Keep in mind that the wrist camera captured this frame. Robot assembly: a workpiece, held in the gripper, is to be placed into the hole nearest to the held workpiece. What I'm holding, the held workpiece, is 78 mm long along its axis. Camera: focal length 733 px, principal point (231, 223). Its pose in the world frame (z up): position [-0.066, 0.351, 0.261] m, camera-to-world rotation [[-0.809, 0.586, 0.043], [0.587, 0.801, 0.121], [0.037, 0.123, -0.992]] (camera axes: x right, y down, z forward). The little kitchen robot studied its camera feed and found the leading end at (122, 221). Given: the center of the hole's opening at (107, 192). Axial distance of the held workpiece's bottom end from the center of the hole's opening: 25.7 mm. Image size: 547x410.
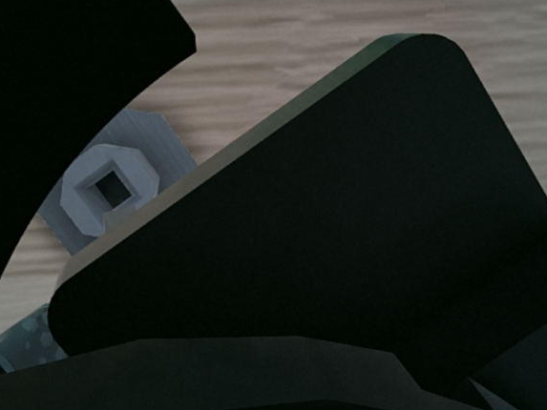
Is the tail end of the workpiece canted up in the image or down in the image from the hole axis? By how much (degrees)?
Can't tell exactly from this view: probably between 1° up and 52° down. A closer look or another angle would help.
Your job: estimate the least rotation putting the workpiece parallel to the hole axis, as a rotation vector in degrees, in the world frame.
[16, -1, 0]
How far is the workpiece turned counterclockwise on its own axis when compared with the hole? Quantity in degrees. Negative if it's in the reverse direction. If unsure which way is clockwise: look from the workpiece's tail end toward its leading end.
-23
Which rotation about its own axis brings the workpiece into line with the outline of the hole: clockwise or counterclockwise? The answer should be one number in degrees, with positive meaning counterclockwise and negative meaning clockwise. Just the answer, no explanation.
23
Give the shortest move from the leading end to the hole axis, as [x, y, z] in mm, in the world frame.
[2.8, -7.5, 0.0]
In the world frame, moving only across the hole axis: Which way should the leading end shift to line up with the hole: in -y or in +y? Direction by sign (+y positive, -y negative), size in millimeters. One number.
-7.5
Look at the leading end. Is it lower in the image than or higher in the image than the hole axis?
Lower
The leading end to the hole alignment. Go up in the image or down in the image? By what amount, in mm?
Up, 4.4 mm
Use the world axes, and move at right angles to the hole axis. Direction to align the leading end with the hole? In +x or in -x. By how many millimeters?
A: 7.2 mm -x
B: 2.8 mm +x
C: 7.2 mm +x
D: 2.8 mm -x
B
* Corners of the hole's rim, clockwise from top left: (75, 188), (112, 161), (139, 197), (103, 224)
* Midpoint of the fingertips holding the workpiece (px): (141, 303)
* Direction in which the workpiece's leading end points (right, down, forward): [-0.19, -0.35, 0.92]
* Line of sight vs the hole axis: 9°
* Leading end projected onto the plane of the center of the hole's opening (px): (133, 209)
